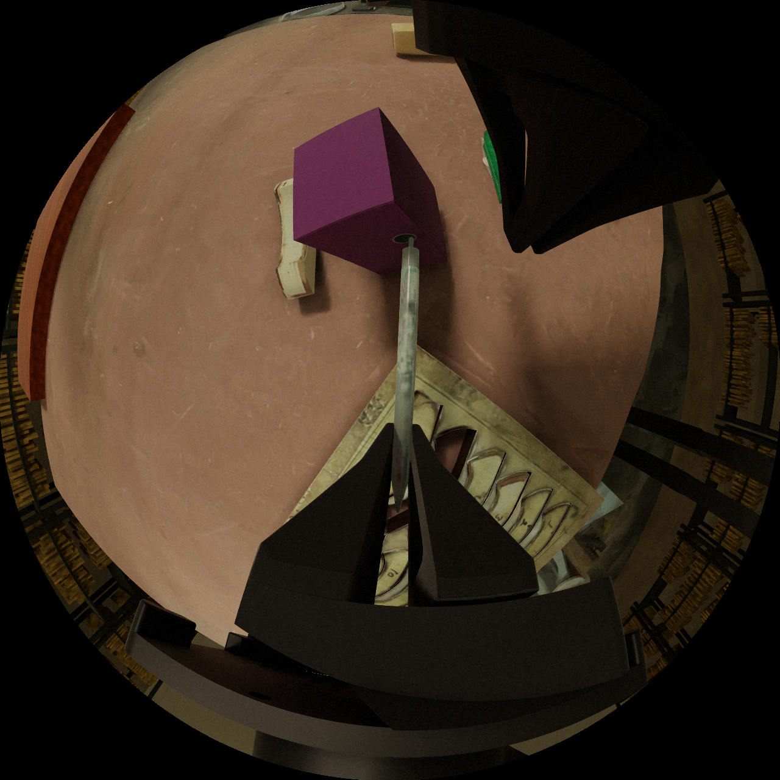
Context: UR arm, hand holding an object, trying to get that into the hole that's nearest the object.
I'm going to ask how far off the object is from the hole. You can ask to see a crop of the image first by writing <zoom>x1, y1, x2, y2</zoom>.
<zoom>360, 210, 490, 340</zoom>
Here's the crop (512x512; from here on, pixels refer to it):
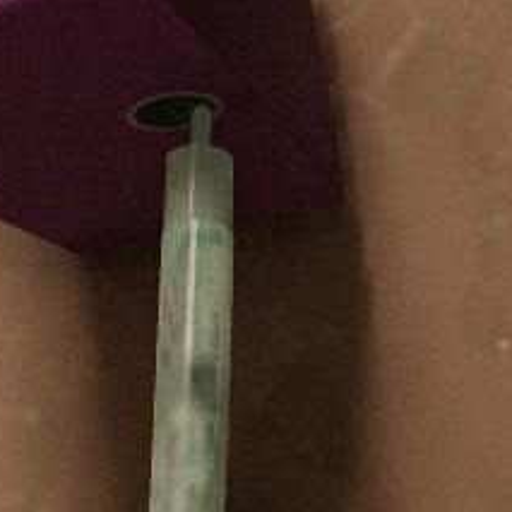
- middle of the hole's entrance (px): [175, 112]
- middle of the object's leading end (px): [201, 106]
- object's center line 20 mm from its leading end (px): [196, 263]
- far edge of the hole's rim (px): [178, 127]
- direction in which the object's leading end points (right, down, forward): [0.05, -1.00, -0.01]
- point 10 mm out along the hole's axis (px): [185, 186]
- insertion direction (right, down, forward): [-0.11, -0.98, -0.14]
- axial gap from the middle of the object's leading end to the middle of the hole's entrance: 3.2 mm
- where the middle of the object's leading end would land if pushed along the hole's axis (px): [198, 82]
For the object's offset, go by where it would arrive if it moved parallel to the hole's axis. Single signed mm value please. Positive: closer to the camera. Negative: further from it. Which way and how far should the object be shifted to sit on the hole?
-7.9
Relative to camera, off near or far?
Near
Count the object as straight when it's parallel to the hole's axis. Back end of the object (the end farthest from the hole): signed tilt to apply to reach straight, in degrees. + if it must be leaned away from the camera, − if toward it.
8.3°
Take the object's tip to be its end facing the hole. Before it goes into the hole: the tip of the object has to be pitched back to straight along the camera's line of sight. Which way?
Toward the lens
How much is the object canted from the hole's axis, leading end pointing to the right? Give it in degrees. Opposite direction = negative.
8.3
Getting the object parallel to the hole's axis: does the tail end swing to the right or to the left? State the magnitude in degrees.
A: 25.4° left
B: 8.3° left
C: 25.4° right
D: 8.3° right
D
